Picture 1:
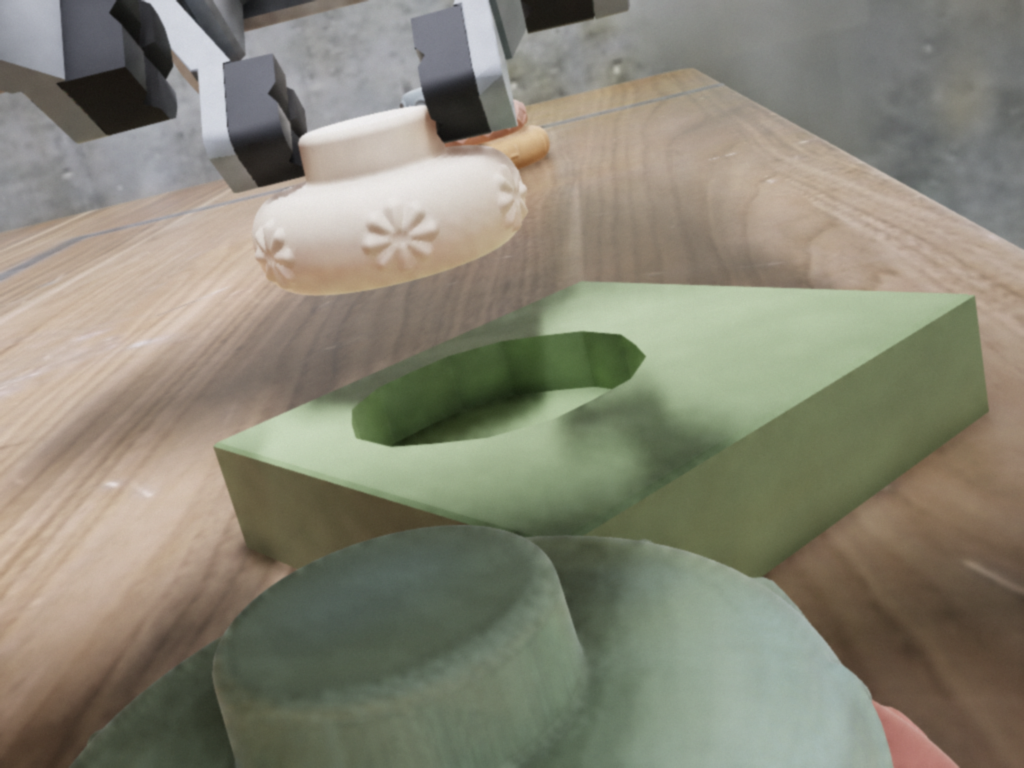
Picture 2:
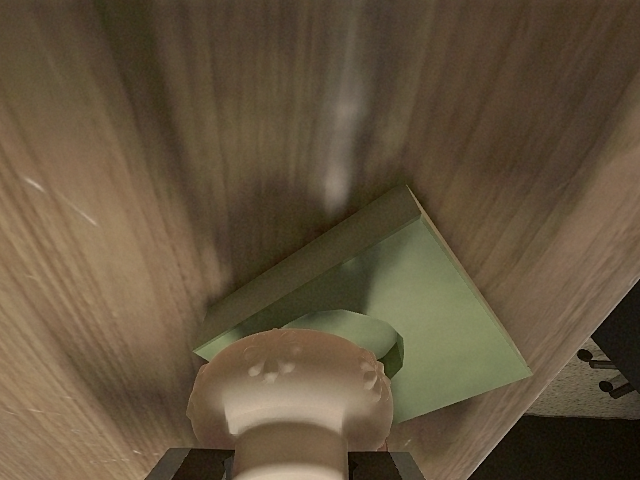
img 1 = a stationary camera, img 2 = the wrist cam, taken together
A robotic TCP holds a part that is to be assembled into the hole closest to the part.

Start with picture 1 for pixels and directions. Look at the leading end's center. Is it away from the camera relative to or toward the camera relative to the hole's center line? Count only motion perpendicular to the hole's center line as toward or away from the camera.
away

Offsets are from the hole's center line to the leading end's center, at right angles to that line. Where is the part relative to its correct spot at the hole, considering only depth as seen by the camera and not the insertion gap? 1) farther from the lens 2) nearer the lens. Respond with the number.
1

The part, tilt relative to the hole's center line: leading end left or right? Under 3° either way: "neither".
neither

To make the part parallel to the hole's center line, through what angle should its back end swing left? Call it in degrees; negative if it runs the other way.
0.7

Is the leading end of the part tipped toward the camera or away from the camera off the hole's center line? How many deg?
0.7° away

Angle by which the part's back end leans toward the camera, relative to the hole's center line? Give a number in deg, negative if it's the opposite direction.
0.7

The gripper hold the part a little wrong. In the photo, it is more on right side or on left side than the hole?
Left side

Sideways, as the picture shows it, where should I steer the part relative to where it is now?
Further right
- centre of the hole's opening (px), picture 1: [495, 383]
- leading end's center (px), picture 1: [401, 261]
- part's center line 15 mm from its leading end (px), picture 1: [381, 184]
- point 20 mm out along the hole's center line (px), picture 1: [467, 276]
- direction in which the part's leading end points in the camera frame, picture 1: [0.22, 0.93, 0.31]
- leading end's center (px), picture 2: [295, 377]
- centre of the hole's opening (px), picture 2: [334, 359]
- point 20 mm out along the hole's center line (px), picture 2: [337, 412]
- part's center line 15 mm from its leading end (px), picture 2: [292, 433]
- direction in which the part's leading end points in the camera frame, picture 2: [-0.02, -0.58, 0.82]
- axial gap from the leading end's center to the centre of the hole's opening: 21.3 mm
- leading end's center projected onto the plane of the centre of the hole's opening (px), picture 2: [298, 319]
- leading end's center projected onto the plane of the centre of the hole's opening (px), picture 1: [429, 365]
